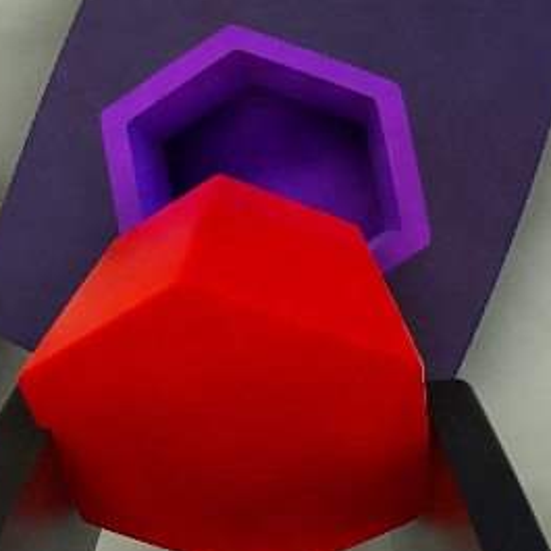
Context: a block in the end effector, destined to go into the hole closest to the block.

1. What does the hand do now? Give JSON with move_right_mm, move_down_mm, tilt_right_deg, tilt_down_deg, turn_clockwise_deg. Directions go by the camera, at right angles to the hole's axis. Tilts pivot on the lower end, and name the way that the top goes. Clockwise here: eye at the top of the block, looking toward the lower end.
{"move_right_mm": 1.4, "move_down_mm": -17.5, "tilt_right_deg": -5, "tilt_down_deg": -18, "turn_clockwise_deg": 0}

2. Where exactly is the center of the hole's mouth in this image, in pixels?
(260, 173)

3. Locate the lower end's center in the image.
(247, 287)

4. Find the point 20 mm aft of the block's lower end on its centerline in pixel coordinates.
(243, 353)

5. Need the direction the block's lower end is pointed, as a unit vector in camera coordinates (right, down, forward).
[0.10, -0.33, 0.94]

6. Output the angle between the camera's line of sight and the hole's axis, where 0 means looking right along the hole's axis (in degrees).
8

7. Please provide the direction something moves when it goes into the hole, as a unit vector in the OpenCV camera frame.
[0.19, -0.03, 0.98]

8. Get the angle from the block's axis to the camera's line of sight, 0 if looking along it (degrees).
23

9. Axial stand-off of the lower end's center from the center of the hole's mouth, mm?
Unclear from nearly end-on: about 0 to 10 mm. A side view would settle it.

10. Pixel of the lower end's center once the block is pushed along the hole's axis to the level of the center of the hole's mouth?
(251, 284)

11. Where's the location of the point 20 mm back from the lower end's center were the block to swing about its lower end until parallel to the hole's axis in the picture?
(228, 303)

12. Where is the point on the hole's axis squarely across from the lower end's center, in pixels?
(257, 169)

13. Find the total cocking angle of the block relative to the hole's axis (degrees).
18

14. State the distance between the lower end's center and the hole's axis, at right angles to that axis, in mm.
17.5
